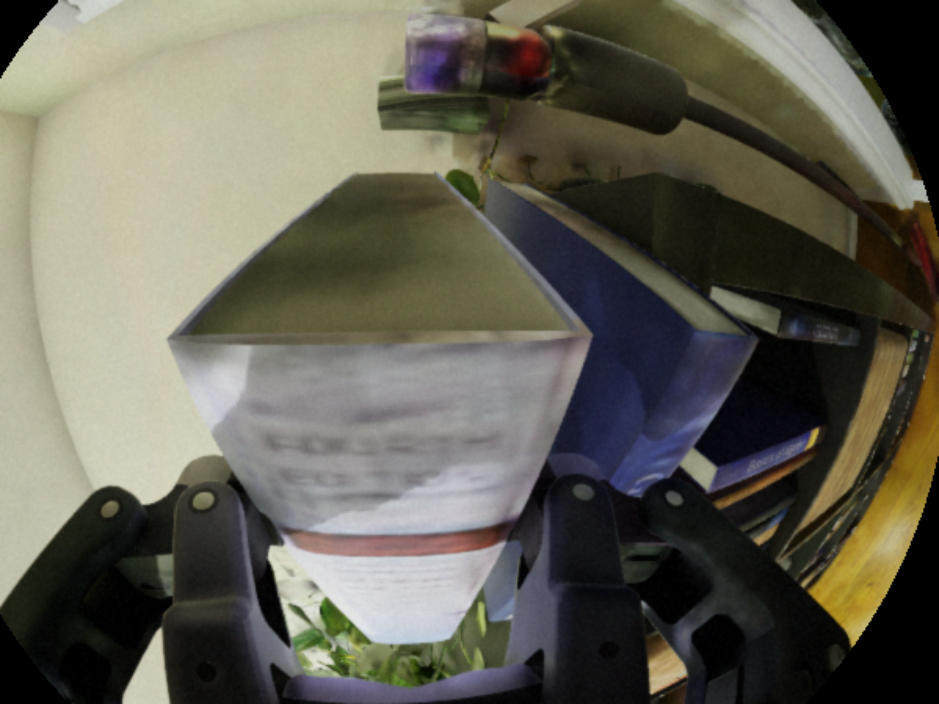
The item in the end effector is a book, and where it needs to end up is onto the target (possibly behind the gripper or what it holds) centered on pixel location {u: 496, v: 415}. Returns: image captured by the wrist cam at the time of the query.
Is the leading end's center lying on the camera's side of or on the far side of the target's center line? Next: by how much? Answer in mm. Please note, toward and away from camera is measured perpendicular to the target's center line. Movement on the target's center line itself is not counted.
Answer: Can't tell exactly from this view: probably between 35.0 mm to the camera's side and 19.0 mm to the camera's side. I'd look again from closer, or from another side.
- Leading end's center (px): (444, 415)
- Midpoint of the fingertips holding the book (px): (390, 408)
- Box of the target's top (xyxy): [457, 171, 694, 621]
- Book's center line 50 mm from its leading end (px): (351, 418)
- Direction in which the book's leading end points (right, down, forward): [0.99, -0.02, 0.10]
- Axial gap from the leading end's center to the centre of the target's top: 35.6 mm
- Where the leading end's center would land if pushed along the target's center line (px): (508, 413)
